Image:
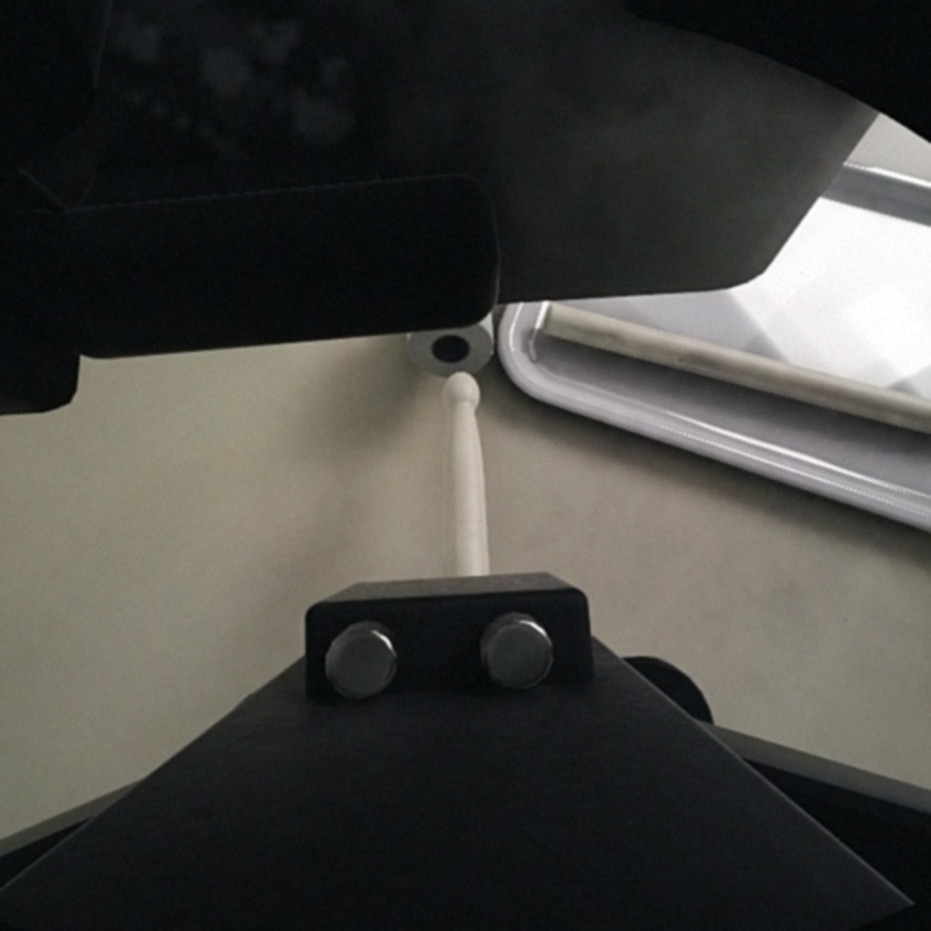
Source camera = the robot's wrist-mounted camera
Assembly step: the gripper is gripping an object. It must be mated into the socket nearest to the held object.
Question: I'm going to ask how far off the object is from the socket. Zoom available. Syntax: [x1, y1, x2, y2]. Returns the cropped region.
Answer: [340, 280, 560, 500]
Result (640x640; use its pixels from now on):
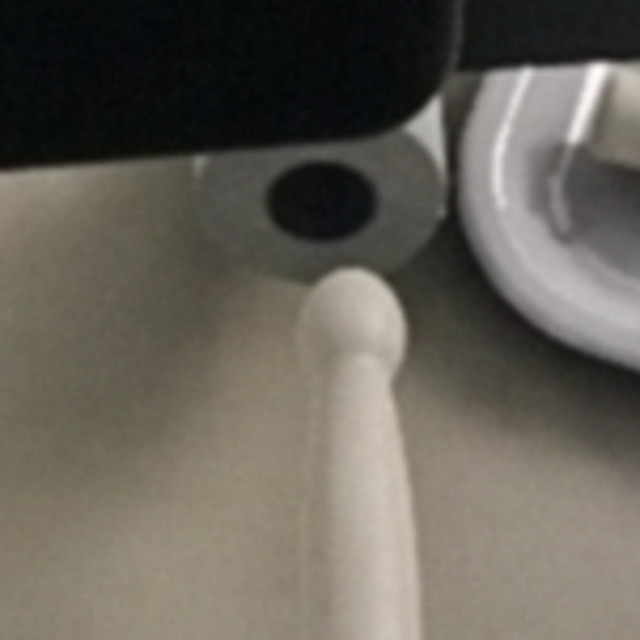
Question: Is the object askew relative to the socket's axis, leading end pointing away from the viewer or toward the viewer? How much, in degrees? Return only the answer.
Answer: toward, 0.3°
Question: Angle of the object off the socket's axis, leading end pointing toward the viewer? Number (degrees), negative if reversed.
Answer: 0.3
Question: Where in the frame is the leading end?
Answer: x=349, y=279
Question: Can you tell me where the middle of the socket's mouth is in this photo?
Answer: x=321, y=203
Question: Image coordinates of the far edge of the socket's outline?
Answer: x=323, y=240
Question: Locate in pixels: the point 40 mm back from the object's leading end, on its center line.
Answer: x=357, y=526
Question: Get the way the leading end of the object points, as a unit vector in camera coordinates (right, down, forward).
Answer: [-0.03, -0.86, 0.50]
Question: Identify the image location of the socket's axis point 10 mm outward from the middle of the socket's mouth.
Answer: x=323, y=255
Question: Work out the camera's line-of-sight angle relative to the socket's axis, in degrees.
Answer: 45.3°
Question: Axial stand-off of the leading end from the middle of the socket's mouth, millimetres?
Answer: 14.5 mm
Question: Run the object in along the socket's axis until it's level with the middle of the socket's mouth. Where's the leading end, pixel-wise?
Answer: x=346, y=203
